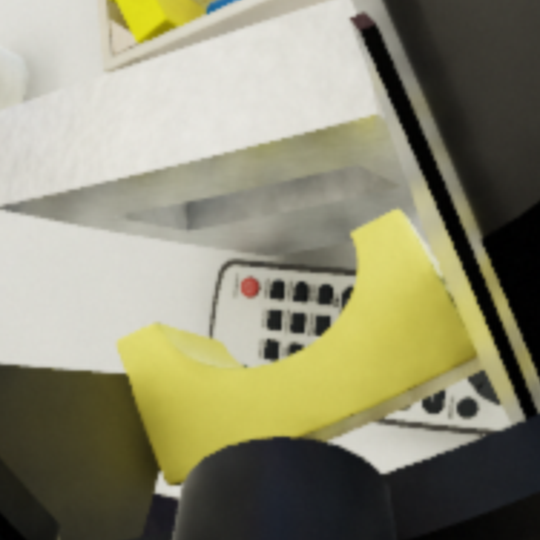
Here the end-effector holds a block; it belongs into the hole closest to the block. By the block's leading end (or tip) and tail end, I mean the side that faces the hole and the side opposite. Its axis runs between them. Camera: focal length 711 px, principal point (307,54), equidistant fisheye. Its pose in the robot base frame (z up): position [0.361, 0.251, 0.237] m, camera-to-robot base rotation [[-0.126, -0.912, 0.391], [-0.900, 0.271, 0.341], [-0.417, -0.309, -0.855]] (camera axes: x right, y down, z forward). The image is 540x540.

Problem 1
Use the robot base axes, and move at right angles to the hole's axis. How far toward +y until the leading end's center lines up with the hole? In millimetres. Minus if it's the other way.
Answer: 12.8

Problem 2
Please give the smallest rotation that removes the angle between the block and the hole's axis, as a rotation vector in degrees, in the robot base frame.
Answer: [0, -6, -18]

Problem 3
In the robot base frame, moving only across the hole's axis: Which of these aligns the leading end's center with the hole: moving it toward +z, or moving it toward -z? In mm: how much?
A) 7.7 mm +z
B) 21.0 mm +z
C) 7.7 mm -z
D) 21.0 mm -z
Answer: D

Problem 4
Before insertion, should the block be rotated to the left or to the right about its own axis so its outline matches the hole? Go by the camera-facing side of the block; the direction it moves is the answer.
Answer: Left

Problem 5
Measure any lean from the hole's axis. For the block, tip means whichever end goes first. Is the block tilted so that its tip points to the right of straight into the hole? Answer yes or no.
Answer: no

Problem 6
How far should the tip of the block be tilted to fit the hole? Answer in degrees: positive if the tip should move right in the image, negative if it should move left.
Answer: +14°

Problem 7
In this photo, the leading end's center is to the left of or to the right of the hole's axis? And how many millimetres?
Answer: 1.9 mm right

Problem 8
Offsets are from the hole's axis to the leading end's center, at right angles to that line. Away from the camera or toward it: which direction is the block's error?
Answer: Toward the camera.

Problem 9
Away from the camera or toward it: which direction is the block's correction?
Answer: Away from the camera.

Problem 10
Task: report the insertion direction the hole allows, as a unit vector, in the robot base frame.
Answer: [1.00, 0.00, 0.00]

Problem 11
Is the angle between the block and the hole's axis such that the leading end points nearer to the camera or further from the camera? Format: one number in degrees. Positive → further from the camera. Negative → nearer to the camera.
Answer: 14

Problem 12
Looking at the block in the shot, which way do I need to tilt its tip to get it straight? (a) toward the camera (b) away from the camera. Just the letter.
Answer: a

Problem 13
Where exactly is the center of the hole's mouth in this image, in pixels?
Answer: (258,203)

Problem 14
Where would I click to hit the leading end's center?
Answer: (277,292)

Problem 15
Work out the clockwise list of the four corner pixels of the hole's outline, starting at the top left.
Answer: (113,216), (355,163), (402,186), (187,231)

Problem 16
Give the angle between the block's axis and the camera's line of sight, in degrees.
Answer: 73

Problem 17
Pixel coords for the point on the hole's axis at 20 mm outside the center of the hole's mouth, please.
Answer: (267,287)

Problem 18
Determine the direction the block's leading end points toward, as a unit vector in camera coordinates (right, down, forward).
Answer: [-0.36, -0.75, 0.56]

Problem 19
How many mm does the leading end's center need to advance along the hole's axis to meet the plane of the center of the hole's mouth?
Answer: 23.1 mm

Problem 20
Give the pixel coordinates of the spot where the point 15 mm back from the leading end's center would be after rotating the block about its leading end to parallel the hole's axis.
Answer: (286,367)

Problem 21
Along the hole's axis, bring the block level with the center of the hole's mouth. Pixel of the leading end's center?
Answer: (264,178)

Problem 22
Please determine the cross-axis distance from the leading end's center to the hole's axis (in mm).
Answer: 24.6
